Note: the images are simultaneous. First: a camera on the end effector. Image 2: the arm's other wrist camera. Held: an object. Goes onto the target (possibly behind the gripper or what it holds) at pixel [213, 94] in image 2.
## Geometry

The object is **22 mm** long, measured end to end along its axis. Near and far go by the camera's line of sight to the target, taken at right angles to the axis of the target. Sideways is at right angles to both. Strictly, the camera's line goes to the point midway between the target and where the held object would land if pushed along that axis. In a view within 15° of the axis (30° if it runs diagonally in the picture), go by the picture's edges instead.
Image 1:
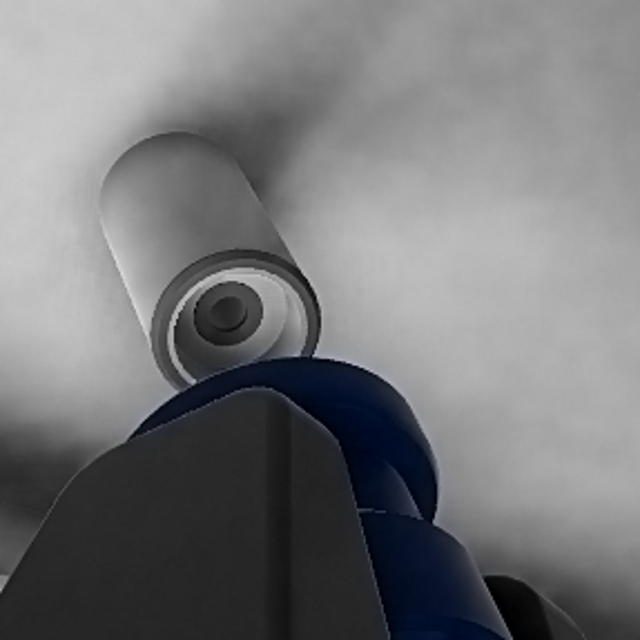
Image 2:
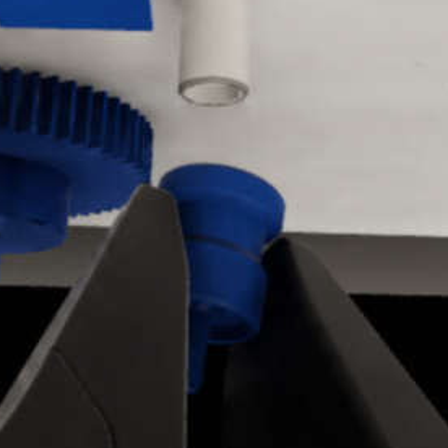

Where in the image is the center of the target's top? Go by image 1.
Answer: (237,333)

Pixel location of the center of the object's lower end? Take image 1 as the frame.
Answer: (258,478)

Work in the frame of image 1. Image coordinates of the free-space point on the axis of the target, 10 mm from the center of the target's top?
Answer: (285,429)

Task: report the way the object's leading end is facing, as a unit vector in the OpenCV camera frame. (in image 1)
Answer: [-0.21, -0.59, 0.78]

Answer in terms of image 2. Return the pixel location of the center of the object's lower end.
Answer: (222,194)

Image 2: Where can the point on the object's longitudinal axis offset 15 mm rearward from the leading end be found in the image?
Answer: (196,319)

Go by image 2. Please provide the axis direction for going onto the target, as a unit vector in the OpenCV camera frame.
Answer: [0.03, -0.94, 0.35]

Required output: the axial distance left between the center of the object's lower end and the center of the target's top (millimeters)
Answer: 12.6 mm

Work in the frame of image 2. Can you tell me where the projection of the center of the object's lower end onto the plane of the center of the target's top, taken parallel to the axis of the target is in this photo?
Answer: (224,90)

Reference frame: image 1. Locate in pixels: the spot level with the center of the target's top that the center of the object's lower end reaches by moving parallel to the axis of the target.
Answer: (201,353)

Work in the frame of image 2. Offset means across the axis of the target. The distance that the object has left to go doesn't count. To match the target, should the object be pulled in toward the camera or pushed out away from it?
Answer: Pushed out

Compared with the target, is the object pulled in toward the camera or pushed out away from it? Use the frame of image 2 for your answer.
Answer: Pulled in

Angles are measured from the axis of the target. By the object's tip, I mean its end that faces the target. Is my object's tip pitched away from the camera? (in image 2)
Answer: Yes.

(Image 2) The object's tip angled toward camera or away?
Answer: away

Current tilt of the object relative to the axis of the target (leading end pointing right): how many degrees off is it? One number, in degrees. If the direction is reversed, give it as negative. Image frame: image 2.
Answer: 10

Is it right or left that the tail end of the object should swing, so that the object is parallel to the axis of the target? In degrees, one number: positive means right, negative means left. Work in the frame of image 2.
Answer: 10
